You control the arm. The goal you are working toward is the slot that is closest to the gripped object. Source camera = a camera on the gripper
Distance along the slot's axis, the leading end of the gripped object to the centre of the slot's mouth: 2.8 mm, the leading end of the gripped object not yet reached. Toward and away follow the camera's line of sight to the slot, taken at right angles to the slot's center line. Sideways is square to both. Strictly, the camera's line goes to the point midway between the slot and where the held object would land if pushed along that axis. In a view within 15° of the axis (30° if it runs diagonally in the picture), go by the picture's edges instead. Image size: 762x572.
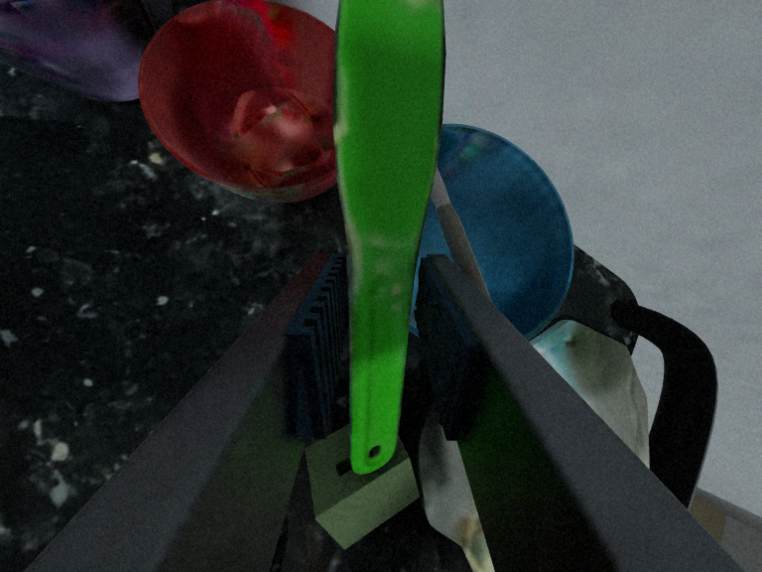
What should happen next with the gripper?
Swing the gripped object's tail end 17 deg to the left and 3 deg toward the viewer, pivoting on its leading end. Twist it 3 deg clockwise, as seen from its tail end. Move the gripped object 3.0 mm to the left and 8.2 mm away from the viewer. Then slide it straight in.
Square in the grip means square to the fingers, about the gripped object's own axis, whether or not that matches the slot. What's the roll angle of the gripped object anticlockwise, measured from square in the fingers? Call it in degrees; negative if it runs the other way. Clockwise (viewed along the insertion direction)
26
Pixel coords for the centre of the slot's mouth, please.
(360, 456)
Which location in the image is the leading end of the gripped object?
(373, 467)
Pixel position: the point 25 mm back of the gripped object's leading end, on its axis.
(376, 421)
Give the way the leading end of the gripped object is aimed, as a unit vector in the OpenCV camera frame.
[-0.05, 0.94, 0.33]
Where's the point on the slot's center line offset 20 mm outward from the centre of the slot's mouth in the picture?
(348, 432)
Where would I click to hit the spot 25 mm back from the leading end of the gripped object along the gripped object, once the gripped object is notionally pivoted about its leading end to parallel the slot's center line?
(359, 435)
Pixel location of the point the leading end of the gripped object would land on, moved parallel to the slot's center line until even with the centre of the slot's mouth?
(375, 470)
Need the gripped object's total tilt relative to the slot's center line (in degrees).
18
